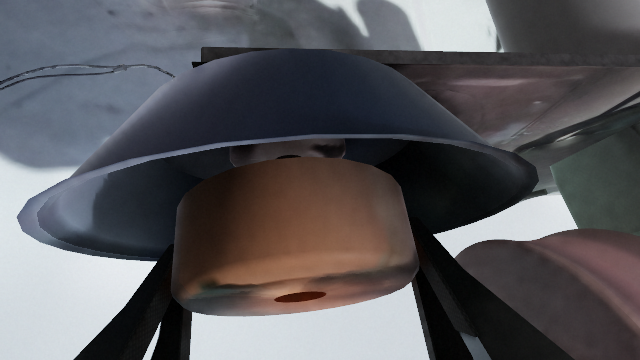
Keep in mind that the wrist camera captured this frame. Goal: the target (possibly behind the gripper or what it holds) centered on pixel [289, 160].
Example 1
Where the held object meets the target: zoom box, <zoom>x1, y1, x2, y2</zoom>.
<zoom>140, 30, 470, 360</zoom>
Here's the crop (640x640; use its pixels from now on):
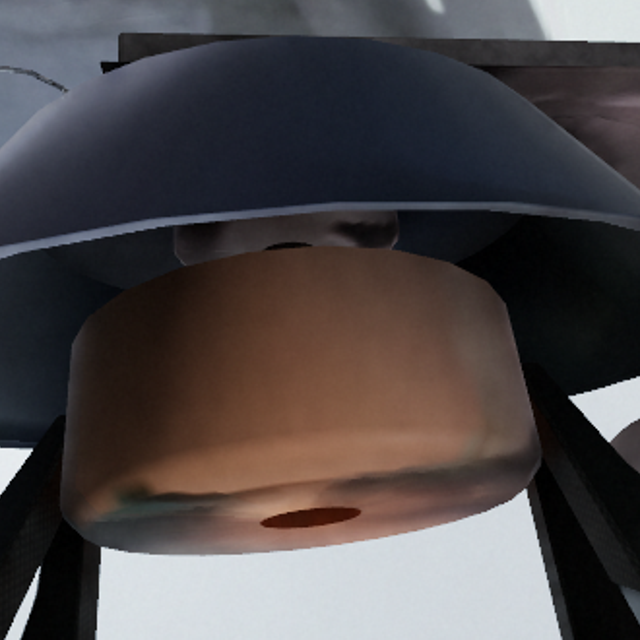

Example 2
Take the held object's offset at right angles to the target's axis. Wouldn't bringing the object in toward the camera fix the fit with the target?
No

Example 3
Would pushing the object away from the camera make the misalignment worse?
No

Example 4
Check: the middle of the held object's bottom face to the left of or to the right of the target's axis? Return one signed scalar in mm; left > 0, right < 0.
0.1

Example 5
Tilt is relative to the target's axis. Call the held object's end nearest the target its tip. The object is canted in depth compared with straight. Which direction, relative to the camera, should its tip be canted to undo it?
Toward the camera

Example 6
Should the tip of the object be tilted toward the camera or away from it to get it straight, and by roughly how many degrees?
Toward the camera, 9°
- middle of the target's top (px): [289, 253]
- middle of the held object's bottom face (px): [297, 358]
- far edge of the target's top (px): [292, 289]
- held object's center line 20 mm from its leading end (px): [305, 448]
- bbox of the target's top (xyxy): [179, 205, 396, 289]
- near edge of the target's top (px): [285, 205]
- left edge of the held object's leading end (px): [80, 378]
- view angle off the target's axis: 68°
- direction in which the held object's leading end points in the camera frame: [-0.12, -0.88, 0.46]
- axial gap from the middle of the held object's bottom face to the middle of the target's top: 27.5 mm
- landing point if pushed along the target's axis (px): [288, 242]
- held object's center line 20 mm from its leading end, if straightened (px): [304, 450]
